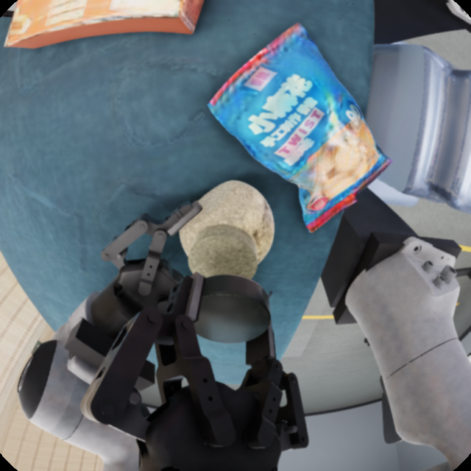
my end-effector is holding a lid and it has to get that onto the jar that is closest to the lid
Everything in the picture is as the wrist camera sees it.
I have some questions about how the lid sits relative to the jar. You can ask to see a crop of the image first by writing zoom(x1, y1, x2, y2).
zoom(160, 190, 310, 340)
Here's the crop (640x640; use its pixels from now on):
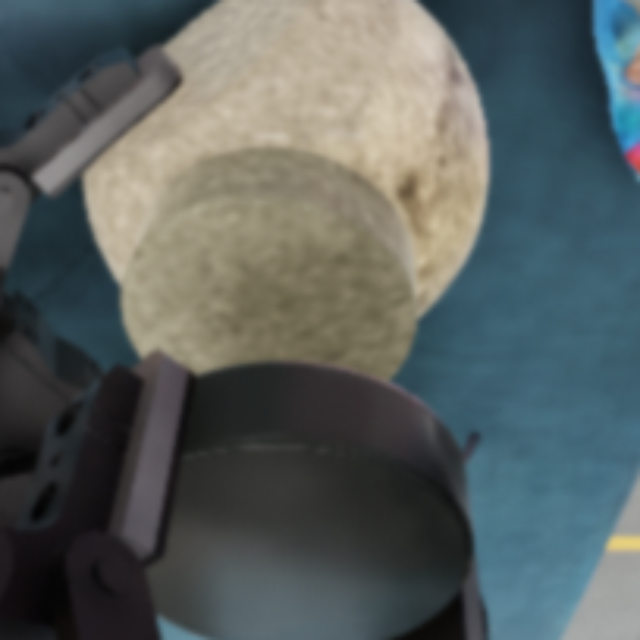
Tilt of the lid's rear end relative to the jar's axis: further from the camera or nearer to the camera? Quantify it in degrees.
1° nearer
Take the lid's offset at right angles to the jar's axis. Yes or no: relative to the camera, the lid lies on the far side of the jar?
Yes
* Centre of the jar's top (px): (266, 322)
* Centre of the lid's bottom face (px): (292, 484)
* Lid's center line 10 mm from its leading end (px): (289, 529)
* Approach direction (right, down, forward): [0.05, -0.55, 0.83]
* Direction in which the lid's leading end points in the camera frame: [0.03, -0.53, 0.85]
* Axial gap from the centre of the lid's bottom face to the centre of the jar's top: 24 mm
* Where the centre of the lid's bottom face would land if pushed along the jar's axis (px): (300, 386)
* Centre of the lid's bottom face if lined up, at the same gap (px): (253, 419)
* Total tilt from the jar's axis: 2°
